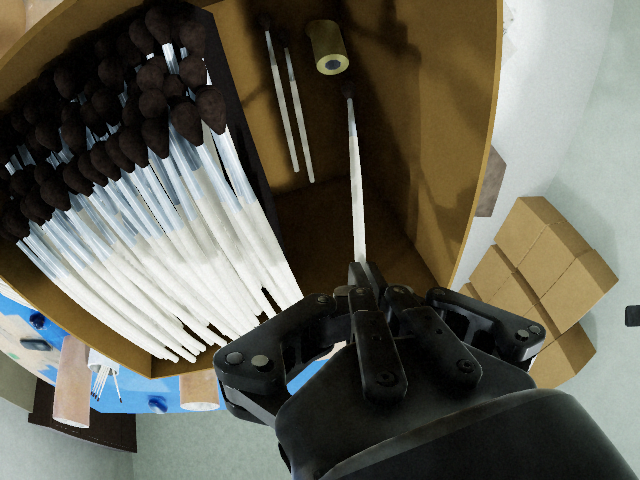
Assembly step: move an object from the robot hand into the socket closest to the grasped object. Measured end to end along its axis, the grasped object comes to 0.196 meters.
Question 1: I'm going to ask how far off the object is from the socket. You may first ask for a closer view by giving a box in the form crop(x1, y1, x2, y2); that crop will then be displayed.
crop(290, 30, 390, 130)
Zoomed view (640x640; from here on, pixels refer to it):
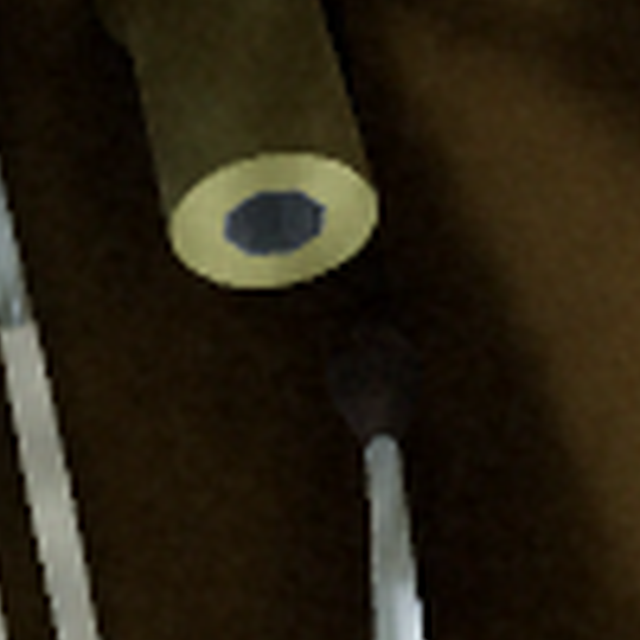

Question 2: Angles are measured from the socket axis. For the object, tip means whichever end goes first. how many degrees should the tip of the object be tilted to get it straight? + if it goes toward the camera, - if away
+8°

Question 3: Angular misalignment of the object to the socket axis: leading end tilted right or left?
Right
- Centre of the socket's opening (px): (274, 223)
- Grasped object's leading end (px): (371, 338)
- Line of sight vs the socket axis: 49°
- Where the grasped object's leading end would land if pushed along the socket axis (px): (338, 211)
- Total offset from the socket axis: 9 mm
